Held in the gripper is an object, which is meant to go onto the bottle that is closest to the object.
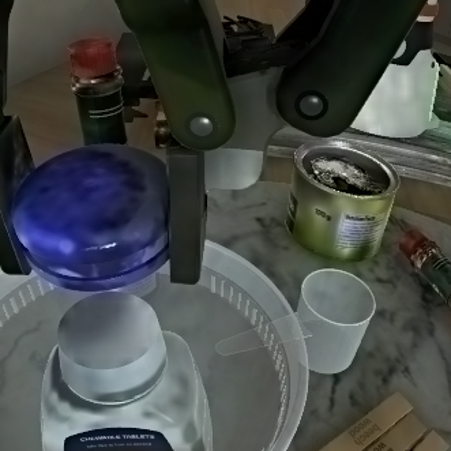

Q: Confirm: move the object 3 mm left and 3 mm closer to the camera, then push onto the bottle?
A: Not yet. Swing the object's rear end 5° farther from the camera, pivoting on its leading end. Then make that move, and guide it straight on.

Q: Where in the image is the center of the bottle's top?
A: [107, 327]

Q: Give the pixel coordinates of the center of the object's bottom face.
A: [101, 231]

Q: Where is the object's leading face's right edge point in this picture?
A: [179, 216]

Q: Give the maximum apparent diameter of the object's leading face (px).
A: 159

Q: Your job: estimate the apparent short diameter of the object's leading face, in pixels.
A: 106

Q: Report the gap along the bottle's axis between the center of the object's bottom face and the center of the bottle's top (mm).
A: 33

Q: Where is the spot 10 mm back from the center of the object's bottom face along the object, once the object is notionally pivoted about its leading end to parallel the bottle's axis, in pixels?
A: [96, 199]
